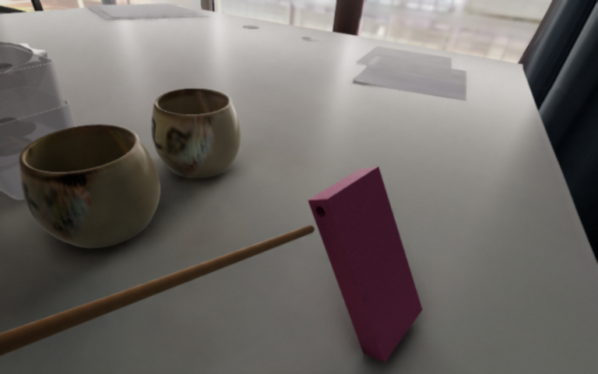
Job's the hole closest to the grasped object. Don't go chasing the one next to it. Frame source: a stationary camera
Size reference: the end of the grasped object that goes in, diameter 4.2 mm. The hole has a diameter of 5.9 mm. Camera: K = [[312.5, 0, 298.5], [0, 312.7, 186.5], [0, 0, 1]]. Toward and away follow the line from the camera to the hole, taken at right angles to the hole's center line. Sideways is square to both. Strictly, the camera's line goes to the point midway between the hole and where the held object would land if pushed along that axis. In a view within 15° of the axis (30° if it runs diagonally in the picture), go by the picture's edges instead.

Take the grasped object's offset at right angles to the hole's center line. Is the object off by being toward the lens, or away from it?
Away from the lens, 3 mm.
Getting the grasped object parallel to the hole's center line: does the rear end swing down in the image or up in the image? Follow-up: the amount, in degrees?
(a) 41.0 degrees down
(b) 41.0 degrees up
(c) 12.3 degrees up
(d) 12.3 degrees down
d
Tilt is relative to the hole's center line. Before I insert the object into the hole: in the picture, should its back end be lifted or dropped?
Dropped
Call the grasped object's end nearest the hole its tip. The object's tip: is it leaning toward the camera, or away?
toward
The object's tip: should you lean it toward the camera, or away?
away
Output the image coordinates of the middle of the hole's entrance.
[320, 211]
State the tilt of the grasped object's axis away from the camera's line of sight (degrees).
60.5 degrees
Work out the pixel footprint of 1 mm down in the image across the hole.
2.1
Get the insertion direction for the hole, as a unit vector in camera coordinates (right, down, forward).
[0.69, -0.38, 0.61]
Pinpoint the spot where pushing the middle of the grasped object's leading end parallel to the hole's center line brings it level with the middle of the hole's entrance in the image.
[322, 221]
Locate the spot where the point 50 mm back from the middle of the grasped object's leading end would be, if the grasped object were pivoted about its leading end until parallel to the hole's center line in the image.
[221, 291]
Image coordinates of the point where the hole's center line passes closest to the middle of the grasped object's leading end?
[310, 218]
